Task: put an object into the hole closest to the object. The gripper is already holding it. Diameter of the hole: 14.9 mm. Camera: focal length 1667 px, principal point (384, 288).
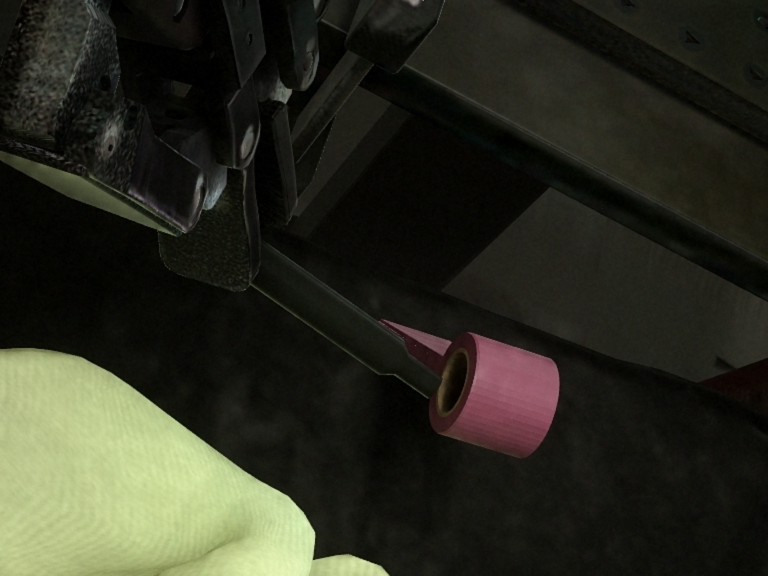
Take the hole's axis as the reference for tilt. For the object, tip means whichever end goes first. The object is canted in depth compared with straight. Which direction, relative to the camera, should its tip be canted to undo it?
Away from the camera

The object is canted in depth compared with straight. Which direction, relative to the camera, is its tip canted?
Toward the camera

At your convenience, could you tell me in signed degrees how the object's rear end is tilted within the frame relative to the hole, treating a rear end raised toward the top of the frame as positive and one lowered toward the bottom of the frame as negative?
+17°

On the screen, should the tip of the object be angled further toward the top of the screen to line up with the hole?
Yes

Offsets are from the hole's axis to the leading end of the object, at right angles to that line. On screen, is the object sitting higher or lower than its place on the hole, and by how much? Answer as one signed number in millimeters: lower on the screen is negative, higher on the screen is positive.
-2 mm

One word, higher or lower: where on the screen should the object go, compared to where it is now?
higher

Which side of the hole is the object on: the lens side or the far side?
the far side
